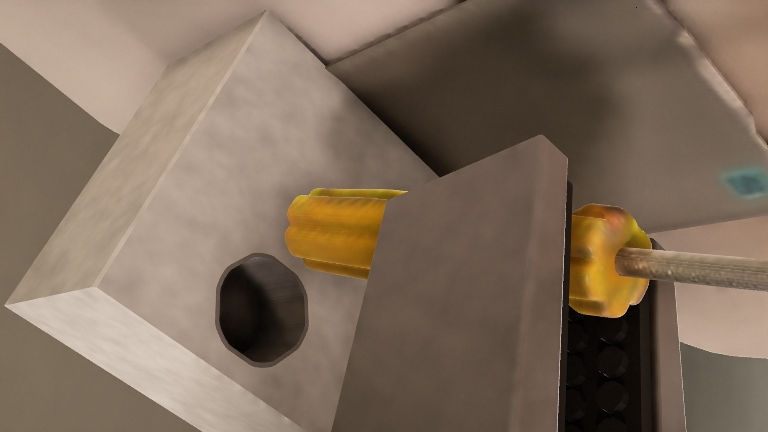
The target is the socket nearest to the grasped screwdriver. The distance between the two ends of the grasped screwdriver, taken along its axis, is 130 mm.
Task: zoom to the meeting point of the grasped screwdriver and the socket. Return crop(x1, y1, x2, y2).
crop(0, 0, 420, 420)
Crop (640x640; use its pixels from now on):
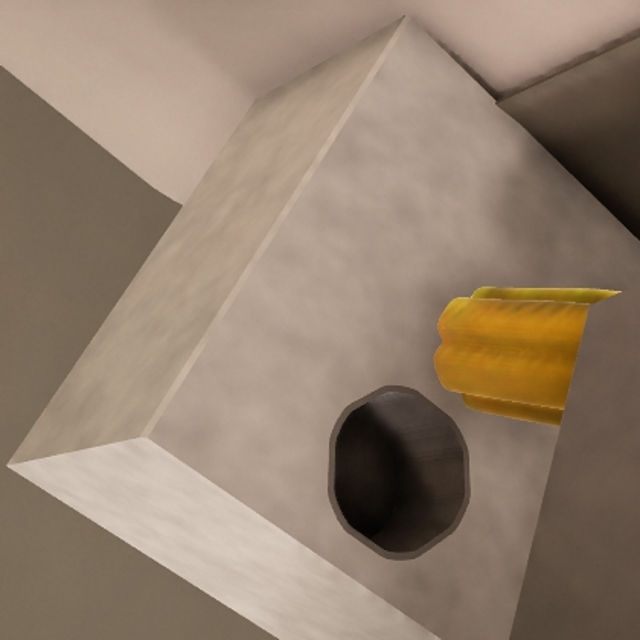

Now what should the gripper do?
Tilt the grasped screwdriver's rear end 10.5 degrees toward the top of the picture and 5.6 degrees away from the viewer, pivoting on its leading end. Move the grasped screwdriver 11.4 mm toward the bottom of the picture. Then push it straight in.

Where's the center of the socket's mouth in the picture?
(402,469)

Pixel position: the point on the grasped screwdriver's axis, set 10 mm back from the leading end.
(534,351)

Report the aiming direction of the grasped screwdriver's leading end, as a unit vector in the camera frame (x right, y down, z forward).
[-0.61, -0.04, 0.79]

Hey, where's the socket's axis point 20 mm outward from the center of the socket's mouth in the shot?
(514,455)

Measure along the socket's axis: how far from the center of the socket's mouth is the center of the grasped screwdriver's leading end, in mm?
19.3 mm

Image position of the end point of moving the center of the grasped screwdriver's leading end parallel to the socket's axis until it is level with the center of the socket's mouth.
(372,370)

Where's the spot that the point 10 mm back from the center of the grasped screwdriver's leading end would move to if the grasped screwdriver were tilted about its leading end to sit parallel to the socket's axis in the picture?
(540,331)
